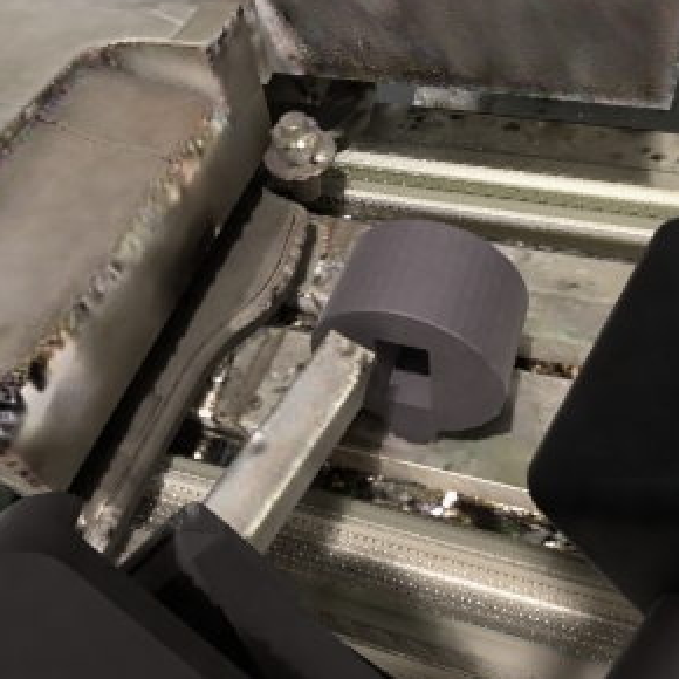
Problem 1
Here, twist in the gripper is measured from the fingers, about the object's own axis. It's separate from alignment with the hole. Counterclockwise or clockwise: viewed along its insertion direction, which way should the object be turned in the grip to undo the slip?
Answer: It should be turned clockwise in the grip.

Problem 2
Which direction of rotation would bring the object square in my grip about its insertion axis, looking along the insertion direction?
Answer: Clockwise

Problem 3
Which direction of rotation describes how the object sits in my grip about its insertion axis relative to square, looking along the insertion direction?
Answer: Counterclockwise

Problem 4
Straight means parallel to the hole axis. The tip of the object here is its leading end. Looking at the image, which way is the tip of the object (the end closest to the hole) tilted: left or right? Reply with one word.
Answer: right

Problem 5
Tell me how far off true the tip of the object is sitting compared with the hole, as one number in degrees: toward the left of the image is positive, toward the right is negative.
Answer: -11°

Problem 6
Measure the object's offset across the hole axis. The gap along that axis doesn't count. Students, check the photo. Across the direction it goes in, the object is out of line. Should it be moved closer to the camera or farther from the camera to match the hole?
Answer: Farther

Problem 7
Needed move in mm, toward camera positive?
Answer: -3.0 mm

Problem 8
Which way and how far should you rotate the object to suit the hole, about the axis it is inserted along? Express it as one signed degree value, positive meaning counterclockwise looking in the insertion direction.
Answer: +14°

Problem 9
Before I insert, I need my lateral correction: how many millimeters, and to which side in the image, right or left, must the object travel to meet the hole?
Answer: 16.5 mm, right
